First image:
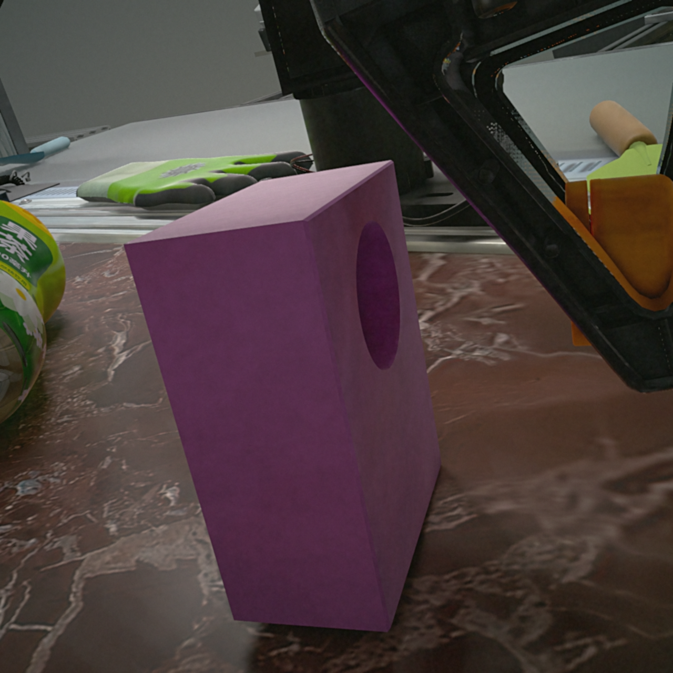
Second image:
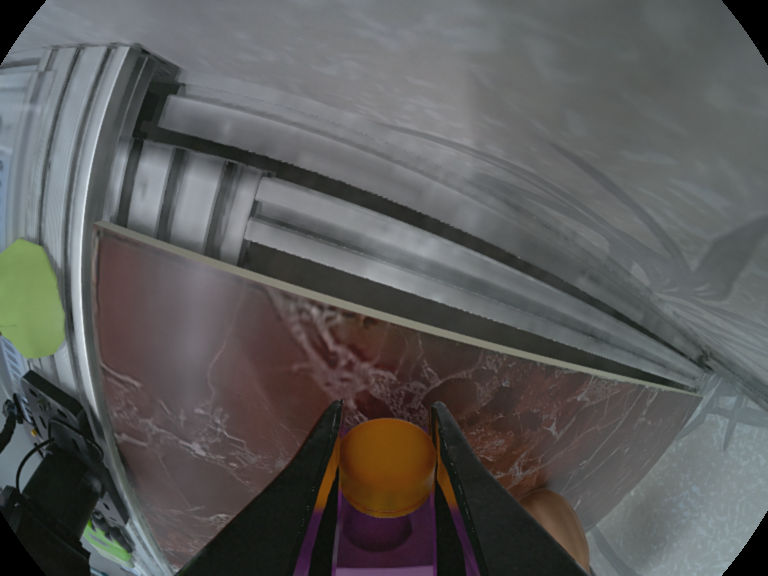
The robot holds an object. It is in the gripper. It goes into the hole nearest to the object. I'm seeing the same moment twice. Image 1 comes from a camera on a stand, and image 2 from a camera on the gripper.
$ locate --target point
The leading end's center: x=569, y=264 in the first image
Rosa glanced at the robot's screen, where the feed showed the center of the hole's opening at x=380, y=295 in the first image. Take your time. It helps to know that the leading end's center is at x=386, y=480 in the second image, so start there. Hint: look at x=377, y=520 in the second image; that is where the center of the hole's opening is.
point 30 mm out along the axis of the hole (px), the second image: x=376, y=485
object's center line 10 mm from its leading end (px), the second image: x=387, y=463
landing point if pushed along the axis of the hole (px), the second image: x=385, y=527
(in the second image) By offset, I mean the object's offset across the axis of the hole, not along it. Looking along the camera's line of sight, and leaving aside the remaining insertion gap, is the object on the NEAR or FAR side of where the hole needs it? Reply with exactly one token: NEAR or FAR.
NEAR
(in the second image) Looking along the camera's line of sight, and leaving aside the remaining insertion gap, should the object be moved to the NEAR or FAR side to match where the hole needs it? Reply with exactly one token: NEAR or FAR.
FAR
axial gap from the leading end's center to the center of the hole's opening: 38.4 mm
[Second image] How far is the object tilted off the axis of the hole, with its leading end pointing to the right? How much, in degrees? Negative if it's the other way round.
-0.2
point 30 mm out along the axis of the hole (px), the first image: x=526, y=282
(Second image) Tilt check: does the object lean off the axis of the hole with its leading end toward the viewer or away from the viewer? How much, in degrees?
1.5° toward
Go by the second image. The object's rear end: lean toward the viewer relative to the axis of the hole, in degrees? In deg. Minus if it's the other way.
-1.5
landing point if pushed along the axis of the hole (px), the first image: x=373, y=284
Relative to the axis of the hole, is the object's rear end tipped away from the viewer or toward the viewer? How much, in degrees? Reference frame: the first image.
0.2° away
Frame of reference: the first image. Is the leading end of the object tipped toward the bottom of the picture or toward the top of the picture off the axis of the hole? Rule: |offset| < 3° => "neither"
neither
